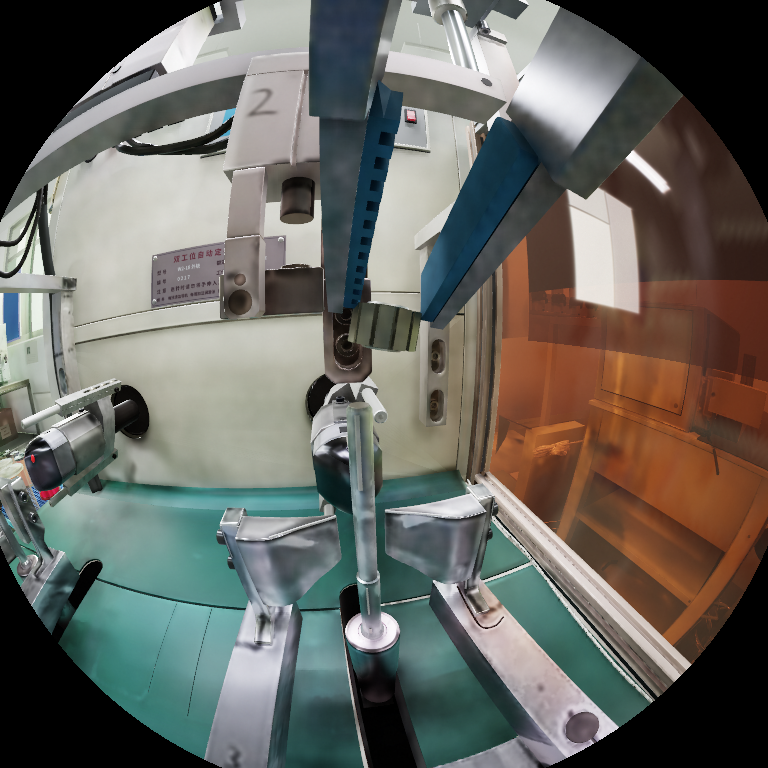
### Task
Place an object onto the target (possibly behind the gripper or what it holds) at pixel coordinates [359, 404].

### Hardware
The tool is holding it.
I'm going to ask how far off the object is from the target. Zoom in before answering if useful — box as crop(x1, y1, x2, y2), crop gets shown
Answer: crop(310, 290, 480, 460)
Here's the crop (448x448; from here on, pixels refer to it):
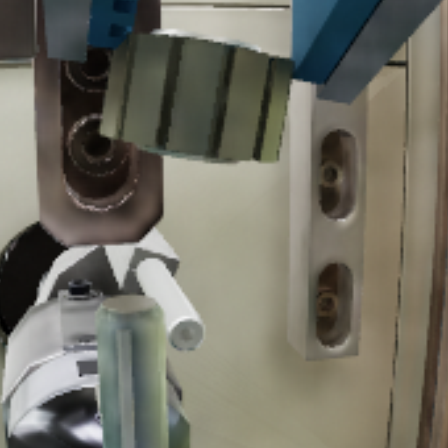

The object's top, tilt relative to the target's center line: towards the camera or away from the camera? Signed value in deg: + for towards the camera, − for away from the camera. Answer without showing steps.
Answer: 0

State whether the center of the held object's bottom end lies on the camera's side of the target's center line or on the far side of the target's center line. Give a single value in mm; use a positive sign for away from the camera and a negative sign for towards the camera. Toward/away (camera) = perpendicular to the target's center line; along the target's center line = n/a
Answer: -3.9

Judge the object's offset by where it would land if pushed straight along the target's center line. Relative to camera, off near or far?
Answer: Near
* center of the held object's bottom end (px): (187, 155)
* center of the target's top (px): (129, 302)
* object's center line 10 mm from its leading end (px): (203, 52)
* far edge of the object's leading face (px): (183, 147)
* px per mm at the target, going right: 9.5
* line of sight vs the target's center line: 73 degrees
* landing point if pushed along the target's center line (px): (189, 312)
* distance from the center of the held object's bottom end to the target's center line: 7.2 mm
